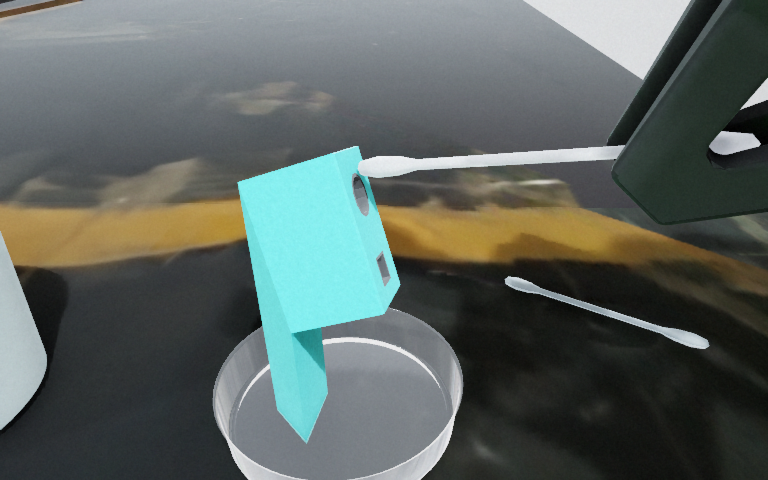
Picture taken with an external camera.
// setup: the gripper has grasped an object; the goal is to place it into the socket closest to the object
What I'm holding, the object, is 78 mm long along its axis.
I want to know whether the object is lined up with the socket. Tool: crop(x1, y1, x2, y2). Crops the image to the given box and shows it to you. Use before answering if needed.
crop(280, 80, 450, 250)
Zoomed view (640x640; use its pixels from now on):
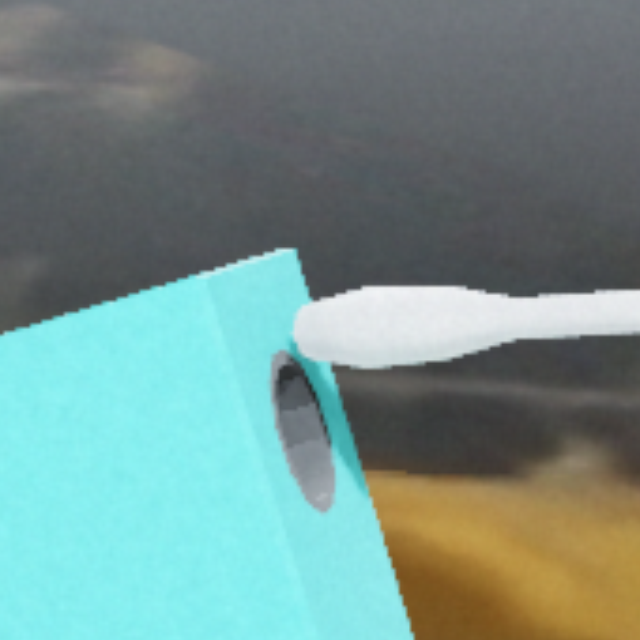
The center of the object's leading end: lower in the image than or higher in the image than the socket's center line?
Higher
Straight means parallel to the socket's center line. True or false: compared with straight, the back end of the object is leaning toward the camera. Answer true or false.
true
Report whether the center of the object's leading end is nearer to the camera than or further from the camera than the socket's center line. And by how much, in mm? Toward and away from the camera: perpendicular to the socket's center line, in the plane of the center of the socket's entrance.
2.1 mm further
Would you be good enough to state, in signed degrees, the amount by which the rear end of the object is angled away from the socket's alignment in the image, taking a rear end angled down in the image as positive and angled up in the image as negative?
+11.1°
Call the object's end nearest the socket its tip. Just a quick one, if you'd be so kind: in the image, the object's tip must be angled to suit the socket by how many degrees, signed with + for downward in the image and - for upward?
+11.1°
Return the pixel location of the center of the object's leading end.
(292, 332)
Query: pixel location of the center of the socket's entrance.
(303, 431)
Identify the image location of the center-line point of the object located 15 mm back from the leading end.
(506, 318)
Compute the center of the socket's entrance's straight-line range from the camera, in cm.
12.3 cm
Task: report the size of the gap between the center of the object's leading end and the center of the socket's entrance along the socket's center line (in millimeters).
0.5
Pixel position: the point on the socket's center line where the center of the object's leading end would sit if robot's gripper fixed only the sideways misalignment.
(310, 429)
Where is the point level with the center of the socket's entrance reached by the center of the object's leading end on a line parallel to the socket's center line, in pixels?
(286, 334)
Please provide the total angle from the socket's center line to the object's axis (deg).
18.9
